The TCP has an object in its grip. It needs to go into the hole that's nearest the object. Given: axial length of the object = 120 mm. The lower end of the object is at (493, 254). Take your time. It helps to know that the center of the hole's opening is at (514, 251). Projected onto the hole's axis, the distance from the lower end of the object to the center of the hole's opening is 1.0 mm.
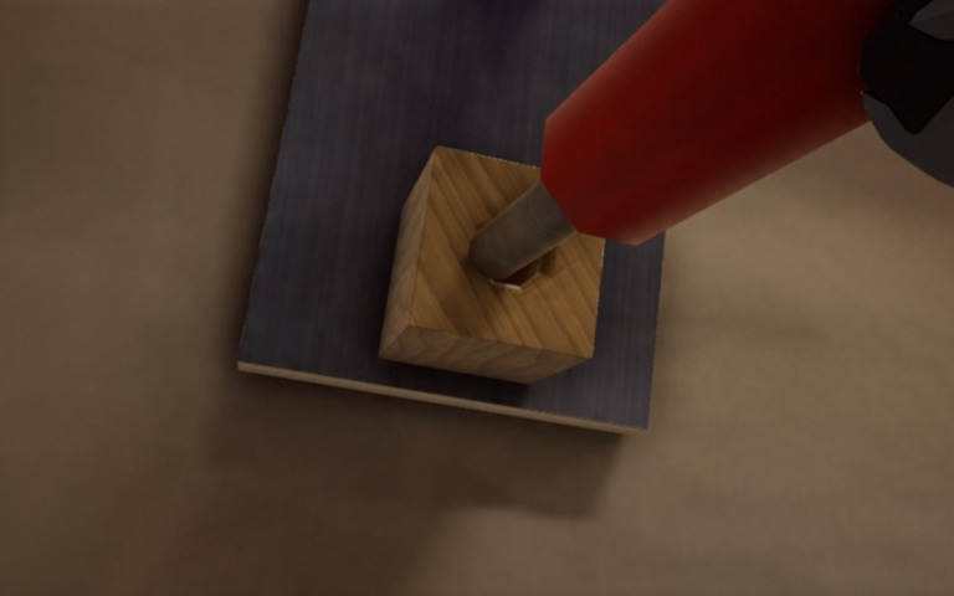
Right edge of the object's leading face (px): (518, 256)
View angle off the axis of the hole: 22°
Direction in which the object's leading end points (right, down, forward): [-0.33, 0.21, 0.92]
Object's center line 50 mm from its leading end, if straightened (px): (610, 137)
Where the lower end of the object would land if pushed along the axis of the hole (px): (491, 255)

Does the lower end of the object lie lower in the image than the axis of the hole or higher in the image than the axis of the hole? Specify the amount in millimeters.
Lower, 1 mm

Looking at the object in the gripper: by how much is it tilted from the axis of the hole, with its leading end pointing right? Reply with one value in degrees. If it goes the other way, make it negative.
-6

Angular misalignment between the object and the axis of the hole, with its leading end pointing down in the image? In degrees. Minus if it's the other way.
0

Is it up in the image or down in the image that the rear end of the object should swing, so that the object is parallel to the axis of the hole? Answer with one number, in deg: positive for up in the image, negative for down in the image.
0
